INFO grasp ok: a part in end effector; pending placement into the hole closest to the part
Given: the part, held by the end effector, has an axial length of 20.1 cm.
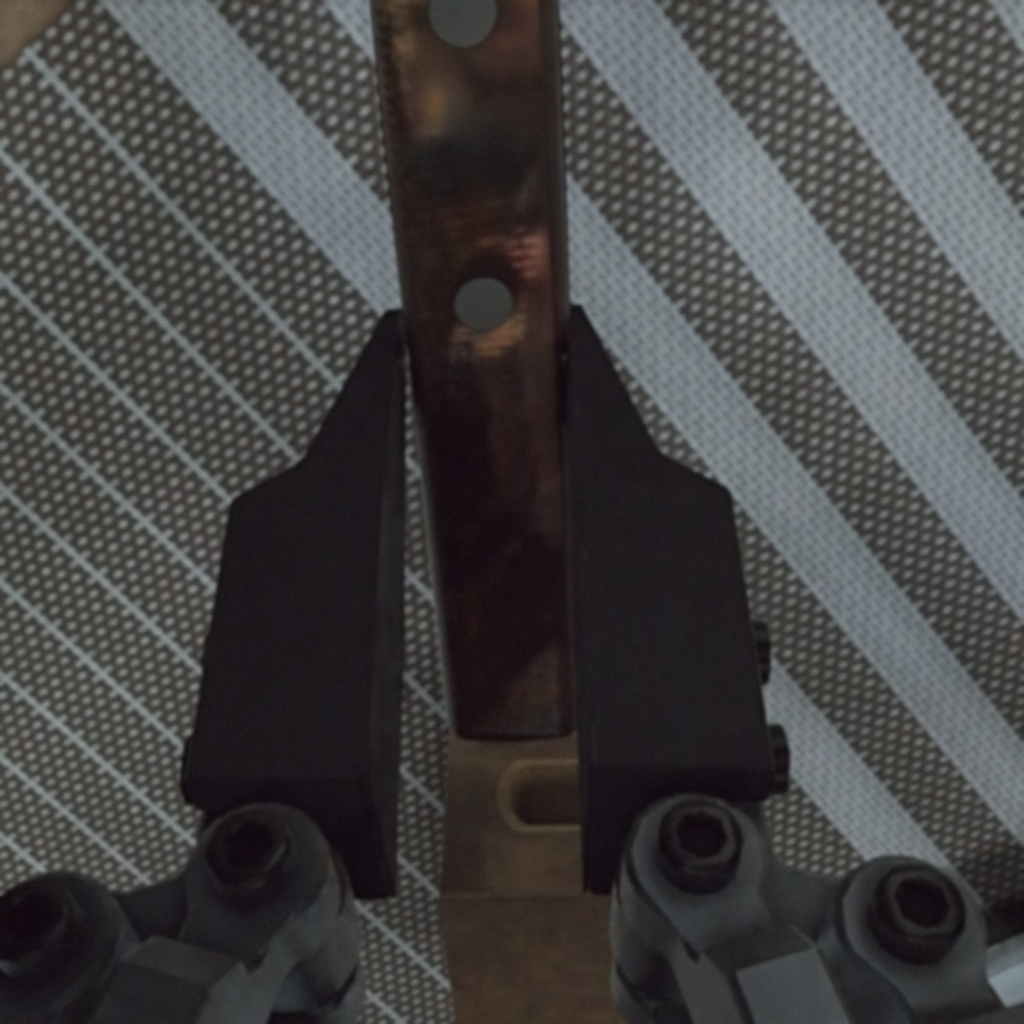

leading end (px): [515, 721]
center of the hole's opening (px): [578, 793]
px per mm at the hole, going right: 7.3
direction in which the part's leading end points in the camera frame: [0.05, 0.80, 0.60]
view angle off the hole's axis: 40°
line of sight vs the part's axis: 43°
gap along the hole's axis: 13.2 mm
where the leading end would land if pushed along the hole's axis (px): [519, 788]

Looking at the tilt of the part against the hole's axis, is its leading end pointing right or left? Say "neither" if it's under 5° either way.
neither

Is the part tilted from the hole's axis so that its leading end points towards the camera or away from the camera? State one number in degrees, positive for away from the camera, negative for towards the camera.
0

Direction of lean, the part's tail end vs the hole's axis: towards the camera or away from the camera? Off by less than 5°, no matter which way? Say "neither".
neither

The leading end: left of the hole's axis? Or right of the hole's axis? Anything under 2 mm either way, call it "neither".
left

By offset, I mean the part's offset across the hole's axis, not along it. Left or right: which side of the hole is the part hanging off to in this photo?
left

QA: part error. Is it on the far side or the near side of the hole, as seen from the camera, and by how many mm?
Far side, 1.2 mm

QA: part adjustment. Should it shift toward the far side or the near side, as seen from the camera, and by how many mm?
Near side, 1.2 mm
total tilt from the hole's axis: 1°
